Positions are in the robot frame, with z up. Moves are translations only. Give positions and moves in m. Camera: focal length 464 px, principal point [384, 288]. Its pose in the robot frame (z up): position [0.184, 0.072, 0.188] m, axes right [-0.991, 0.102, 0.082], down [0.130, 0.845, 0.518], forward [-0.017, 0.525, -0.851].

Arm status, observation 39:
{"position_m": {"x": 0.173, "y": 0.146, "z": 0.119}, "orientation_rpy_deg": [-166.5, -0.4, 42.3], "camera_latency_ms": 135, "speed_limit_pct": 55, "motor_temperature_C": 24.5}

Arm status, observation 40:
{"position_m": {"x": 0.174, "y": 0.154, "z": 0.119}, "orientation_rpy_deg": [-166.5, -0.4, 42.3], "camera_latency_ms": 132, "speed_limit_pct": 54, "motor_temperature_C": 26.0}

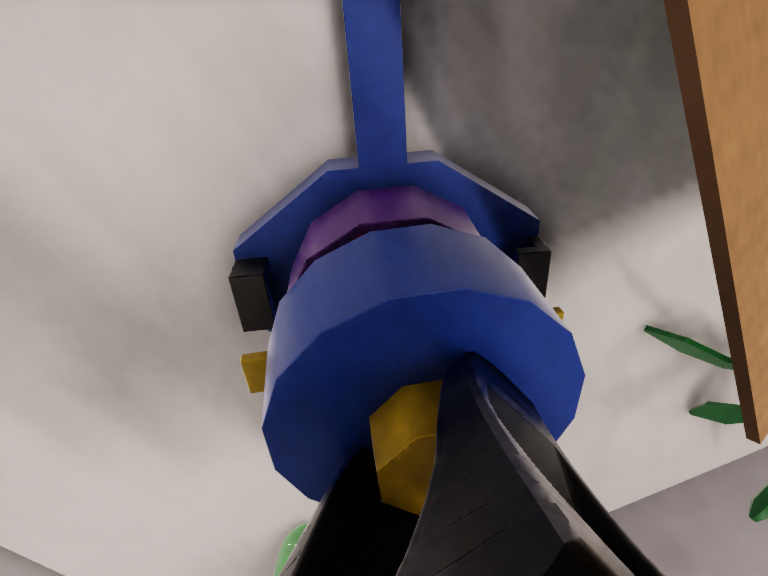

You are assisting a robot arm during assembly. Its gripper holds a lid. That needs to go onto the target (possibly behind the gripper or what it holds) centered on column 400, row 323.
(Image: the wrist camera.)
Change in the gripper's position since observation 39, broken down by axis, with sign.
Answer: {"x": 0.001, "y": 0.008, "z": 0.000}

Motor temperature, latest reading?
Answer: 26.0 C

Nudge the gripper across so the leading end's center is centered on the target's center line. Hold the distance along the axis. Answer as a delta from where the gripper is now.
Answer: {"x": 0.001, "y": -0.003, "z": 0.000}
